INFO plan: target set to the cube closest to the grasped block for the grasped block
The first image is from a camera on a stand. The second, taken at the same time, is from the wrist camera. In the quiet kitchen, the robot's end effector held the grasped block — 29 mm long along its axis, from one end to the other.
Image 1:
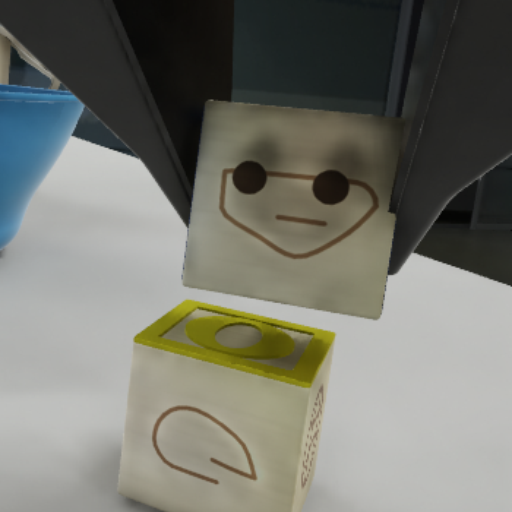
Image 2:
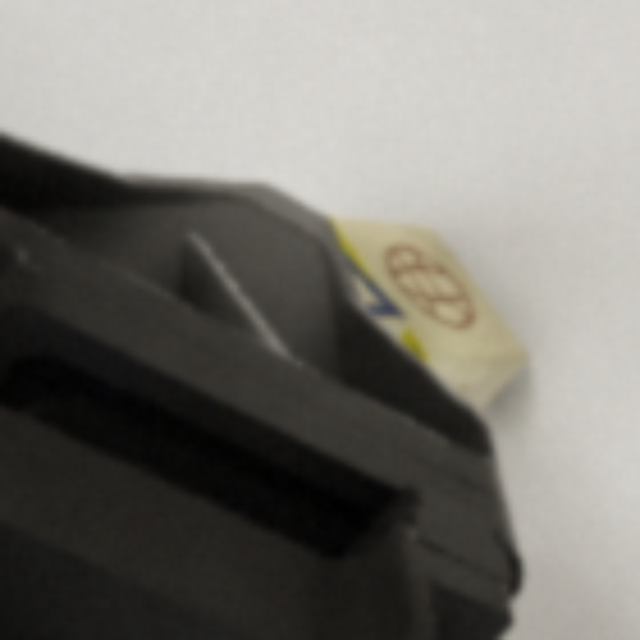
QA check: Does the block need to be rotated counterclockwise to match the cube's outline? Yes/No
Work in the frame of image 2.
No
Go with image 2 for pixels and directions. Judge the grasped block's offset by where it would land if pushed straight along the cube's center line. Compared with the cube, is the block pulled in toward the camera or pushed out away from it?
Pulled in
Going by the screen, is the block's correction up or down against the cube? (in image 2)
The correction is down on the screen.
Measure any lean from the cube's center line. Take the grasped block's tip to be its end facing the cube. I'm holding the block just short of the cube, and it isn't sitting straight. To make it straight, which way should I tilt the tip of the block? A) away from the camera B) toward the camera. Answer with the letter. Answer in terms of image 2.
A
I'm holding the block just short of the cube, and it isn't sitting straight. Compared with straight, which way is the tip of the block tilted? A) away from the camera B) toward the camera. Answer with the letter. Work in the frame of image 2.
B
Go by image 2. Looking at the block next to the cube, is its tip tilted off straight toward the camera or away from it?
Its tip is tilted off toward the camera.
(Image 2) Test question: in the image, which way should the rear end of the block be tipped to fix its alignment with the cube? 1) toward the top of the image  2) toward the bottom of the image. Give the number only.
2
